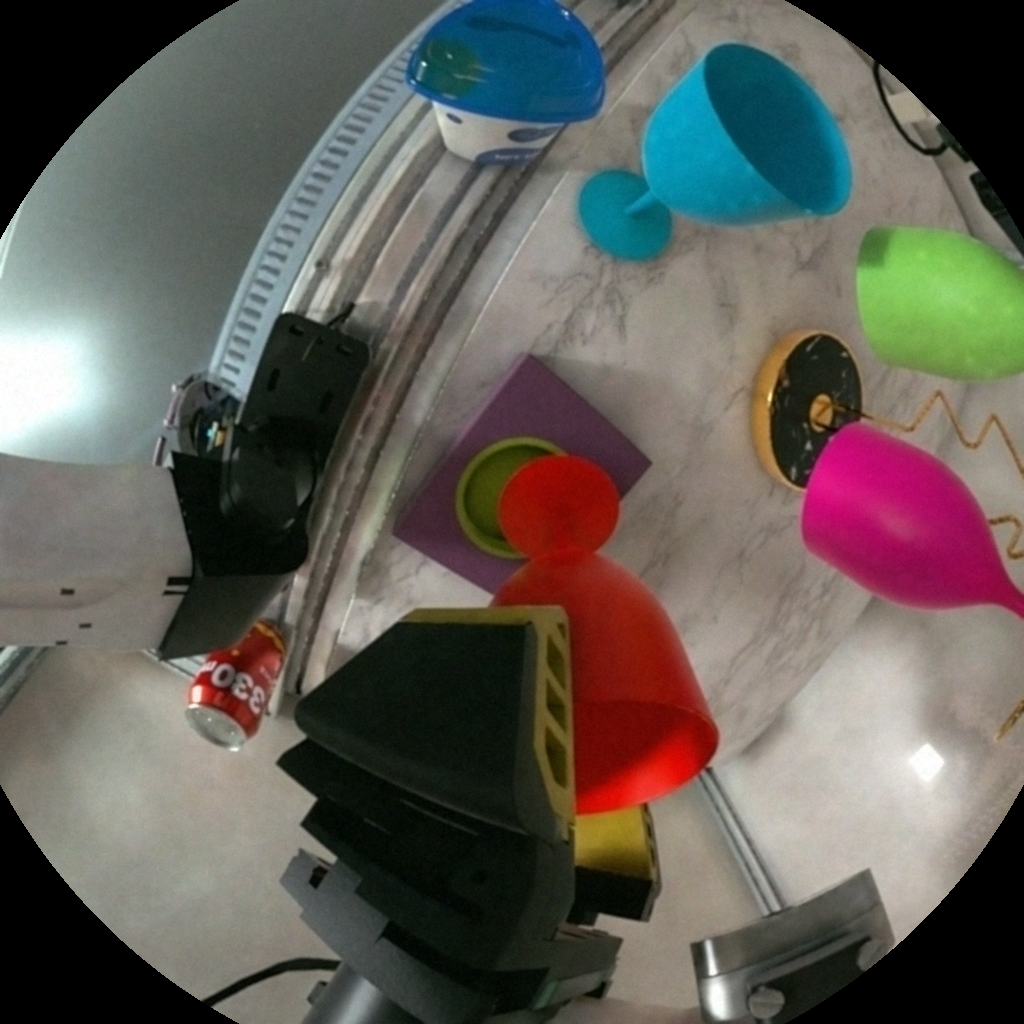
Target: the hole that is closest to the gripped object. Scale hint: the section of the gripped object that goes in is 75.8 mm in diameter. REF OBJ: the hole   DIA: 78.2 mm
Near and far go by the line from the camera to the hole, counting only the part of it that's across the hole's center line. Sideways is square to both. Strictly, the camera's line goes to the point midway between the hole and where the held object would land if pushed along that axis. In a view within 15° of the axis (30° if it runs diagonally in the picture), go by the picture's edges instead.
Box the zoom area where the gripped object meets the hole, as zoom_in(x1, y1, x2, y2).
zoom_in(270, 380, 820, 930)
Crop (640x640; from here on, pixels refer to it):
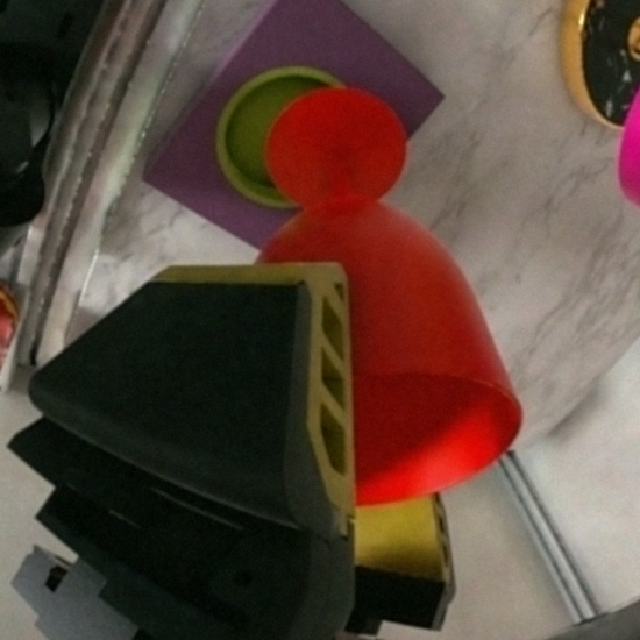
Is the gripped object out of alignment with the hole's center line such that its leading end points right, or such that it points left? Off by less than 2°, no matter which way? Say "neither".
right
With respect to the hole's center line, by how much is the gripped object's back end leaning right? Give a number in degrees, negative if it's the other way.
-12
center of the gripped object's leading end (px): [336, 154]
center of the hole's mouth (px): [292, 141]
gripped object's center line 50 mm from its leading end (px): [342, 207]
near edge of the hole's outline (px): [259, 84]
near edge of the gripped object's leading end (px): [304, 94]
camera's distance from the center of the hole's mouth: 26.8 cm
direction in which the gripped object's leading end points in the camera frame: [0.05, -0.47, 0.88]
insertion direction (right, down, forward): [-0.15, -0.39, 0.91]
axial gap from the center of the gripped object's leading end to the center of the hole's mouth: 25 mm
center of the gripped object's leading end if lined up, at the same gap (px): [300, 158]
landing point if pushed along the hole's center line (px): [325, 137]
